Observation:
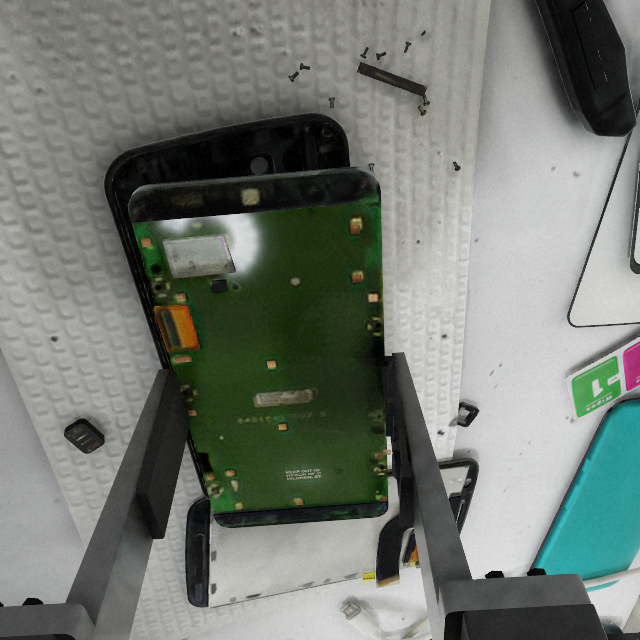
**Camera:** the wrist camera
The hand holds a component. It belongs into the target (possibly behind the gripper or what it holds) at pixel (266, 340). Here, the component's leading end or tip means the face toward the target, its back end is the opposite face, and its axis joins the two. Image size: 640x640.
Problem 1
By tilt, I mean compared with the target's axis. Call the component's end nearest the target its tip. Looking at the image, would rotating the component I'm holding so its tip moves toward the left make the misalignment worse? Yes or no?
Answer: No
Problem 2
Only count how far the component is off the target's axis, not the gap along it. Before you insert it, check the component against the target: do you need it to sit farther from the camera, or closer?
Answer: Closer
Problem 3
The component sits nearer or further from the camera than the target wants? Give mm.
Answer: Further, 2.8 mm.
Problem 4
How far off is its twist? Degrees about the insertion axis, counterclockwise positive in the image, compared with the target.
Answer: -1.9
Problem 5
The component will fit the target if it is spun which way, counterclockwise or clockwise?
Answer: counterclockwise
